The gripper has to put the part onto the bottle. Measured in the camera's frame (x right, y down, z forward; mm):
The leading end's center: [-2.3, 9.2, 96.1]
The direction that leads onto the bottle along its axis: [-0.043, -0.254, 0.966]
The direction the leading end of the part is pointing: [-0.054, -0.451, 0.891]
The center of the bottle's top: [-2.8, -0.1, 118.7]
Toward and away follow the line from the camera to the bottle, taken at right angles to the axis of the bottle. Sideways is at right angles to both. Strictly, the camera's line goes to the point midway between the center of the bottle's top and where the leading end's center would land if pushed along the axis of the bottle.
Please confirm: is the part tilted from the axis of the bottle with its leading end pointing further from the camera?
no
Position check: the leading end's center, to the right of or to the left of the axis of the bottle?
left
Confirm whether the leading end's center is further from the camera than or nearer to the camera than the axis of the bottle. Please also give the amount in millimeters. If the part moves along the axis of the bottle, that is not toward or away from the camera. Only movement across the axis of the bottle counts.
3.2 mm further
